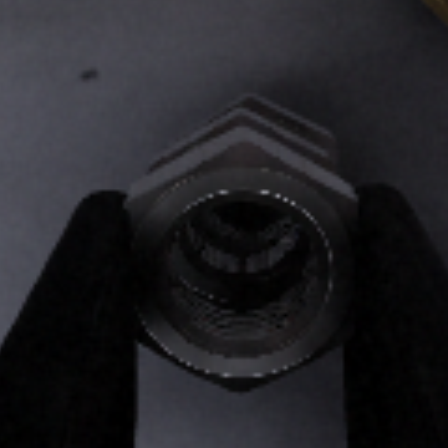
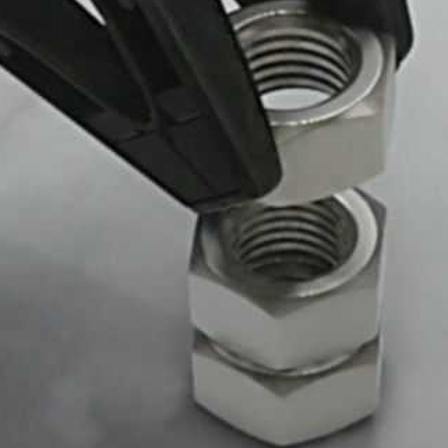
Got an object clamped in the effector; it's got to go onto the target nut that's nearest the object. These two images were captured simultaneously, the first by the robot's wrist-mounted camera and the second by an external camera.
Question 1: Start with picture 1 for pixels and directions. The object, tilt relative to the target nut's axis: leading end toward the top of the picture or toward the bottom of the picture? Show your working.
Leading end at (240, 243)
10 mm back along its center line: (242, 269)
If it were straight, that would be at (240, 264)
The difference has a component of 4.7 px toward the bottom of the picture
At about 9.64 px/mm, that's 4.7 / 9.64 = 0.5 mm
Its back end leans asin(0.5 / 10) = 3° that way, so its leading end points toward the top of the picture
=> Up

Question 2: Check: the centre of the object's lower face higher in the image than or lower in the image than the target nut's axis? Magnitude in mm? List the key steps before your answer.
Leading end at (240, 243), target nut at (241, 219)
Gap along the axis ≈ 16.4 mm
Pushed straight on, it lands at (240, 215)
Its miss has a component of 3.3 px toward the top of the picture
Scale that way ≈ 7.79 px/mm
Offset = 3.3 / 7.79 = 0.4 mm
=> Higher, 0.4 mm

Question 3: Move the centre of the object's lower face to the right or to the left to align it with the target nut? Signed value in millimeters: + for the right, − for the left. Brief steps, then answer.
Leading end at (240, 243), target nut at (241, 219)
Gap along the axis ≈ 16.4 mm
Pushed straight on, it lands at (240, 215)
Its miss has a component of 1.3 px to the left
Scale that way ≈ 8.15 px/mm
Offset = 1.3 / 8.15 = 0.2 mm
=> 0.2
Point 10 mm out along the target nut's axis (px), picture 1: (241, 235)
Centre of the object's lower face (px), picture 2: (293, 136)
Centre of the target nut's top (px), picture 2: (290, 230)
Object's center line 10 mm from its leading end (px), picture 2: (288, 73)
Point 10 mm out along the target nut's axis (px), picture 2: (289, 173)
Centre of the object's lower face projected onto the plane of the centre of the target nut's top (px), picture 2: (293, 231)

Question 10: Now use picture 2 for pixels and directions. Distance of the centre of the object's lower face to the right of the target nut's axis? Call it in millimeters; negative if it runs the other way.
0.4

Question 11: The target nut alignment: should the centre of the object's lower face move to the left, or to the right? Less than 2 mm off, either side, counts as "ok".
ok
